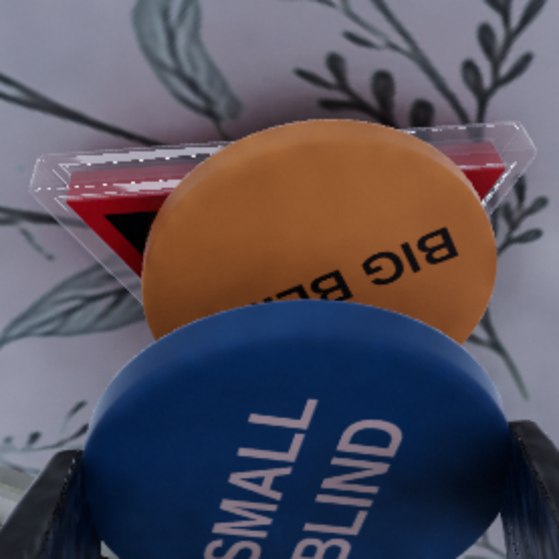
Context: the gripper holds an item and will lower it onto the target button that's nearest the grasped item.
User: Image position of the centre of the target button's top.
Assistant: (323,292)

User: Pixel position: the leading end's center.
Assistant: (299,449)

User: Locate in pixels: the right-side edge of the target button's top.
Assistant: (500,263)

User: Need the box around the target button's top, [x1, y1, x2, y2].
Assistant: [140, 139, 499, 415]

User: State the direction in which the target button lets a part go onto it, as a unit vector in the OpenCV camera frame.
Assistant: [-0.12, -0.52, 0.84]

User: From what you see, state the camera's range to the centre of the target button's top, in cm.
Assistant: 12.3 cm

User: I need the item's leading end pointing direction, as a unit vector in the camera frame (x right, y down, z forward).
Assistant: [-0.06, -0.53, 0.84]

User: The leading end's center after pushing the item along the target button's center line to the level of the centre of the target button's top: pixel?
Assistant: (283,320)

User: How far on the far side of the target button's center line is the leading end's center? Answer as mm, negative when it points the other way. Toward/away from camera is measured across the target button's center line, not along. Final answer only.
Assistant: 4

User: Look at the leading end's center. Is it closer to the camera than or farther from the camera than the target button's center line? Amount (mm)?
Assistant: 4 mm farther

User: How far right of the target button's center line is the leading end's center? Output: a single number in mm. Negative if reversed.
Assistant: -6

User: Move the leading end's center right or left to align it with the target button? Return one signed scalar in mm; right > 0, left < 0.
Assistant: 6

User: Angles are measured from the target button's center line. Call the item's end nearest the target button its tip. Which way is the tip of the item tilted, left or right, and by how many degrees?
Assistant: Right, 4 degrees

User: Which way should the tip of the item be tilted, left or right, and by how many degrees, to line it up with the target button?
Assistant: Left, 4 degrees

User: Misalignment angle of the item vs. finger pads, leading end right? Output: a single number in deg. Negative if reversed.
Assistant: 0
